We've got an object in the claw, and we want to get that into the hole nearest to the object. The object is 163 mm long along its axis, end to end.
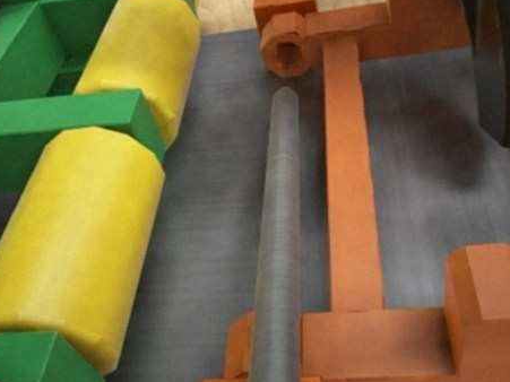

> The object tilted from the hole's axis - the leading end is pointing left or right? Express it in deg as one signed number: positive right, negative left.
0
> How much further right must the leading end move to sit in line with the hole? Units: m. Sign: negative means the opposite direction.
0.0001
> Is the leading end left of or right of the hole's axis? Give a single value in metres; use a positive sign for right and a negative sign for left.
-0.0001
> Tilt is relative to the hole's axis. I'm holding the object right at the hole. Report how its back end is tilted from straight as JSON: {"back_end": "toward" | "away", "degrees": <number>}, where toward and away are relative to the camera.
{"back_end": "toward", "degrees": 15}
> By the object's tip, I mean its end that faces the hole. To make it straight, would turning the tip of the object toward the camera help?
Yes
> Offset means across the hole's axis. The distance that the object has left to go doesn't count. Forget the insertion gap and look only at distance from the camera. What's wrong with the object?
Too far from the camera.
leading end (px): (285, 91)
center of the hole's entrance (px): (288, 55)
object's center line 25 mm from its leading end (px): (283, 143)
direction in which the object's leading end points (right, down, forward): [0.03, -0.54, 0.84]
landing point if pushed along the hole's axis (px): (286, 67)
